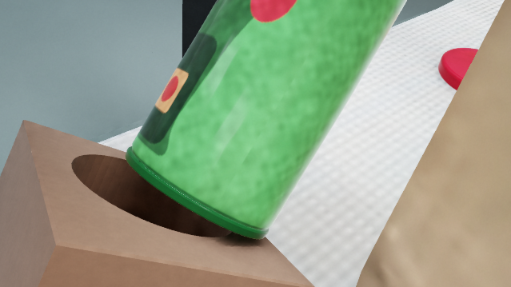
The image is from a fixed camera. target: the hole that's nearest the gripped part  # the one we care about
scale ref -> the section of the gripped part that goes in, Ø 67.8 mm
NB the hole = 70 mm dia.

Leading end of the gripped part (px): (196, 195)
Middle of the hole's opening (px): (157, 193)
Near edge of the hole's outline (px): (140, 218)
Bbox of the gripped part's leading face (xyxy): [124, 153, 264, 240]
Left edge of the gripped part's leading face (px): (124, 153)
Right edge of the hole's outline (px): (234, 227)
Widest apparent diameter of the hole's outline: 175 px
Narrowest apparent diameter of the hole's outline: 51 px
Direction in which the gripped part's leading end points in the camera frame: [-0.53, 0.85, 0.03]
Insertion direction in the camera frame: [-0.45, 0.88, 0.14]
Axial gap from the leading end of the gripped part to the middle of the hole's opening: 5.6 mm
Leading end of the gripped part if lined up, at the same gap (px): (163, 181)
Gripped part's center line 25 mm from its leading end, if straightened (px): (222, 142)
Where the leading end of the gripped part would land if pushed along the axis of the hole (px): (191, 207)
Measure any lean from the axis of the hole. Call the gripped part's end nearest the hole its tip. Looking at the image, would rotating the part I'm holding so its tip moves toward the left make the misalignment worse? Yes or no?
Yes
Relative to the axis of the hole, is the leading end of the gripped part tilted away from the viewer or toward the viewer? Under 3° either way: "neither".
Toward
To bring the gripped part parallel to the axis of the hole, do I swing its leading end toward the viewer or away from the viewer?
Away
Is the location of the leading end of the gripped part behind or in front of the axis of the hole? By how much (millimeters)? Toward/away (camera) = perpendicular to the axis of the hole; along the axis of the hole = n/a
Behind, 0.7 mm
